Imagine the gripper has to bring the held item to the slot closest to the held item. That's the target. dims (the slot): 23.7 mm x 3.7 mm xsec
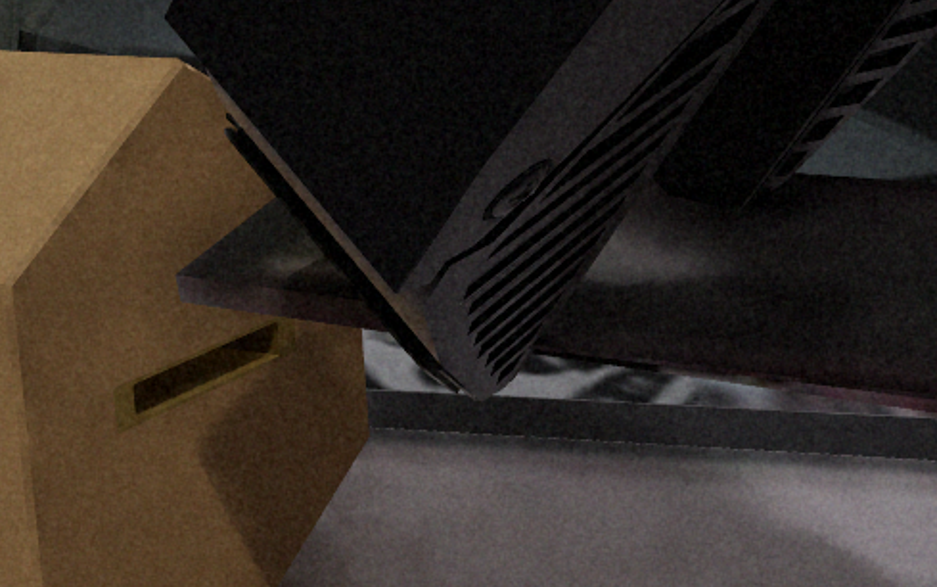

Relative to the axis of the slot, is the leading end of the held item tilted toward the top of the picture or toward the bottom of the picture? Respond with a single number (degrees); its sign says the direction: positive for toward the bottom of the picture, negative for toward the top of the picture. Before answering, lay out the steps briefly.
Leading end at x=236, y=237
50 mm back along its center line: x=706, y=277
If it were straight, that would be at x=705, y=283
The difference has a component of 5.8 px toward the top of the picture
At about 11.84 px/mm, that's 5.8 / 11.84 = 0.5 mm
Its rear end leans asin(0.5 / 50) = 1° that way, so its leading end points toward the bottom of the picture
Answer: 1

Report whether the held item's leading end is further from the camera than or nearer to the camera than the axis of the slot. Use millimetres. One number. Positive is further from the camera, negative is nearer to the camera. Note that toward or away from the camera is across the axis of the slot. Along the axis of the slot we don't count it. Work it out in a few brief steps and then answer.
Leading end at x=236, y=237, slot at x=209, y=369
Gap along the axis ≈ 8.3 mm
Pushed straight in, it lands at x=169, y=231
Its miss has a component of 56.3 px nearer to the camera
Scale that way ≈ 6.22 px/mm
Offset = 56.3 / 6.22 = 9.1 mm
Answer: -9.1

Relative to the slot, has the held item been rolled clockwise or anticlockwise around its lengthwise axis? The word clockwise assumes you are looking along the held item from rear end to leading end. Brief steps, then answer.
Across its leading end, its midline runs from x=233, y=224 to x=239, y=251
Matched to the slot, that would run from x=235, y=223 to x=237, y=252
So it's rolled about 11° anticlockwise
Answer: Anticlockwise
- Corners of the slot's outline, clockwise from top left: x=132, y=384, x=277, y=321, x=279, y=355, x=136, y=421
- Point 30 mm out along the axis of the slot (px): x=460, y=403
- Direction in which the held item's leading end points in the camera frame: [-0.83, -0.05, 0.56]
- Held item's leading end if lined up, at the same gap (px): x=275, y=378
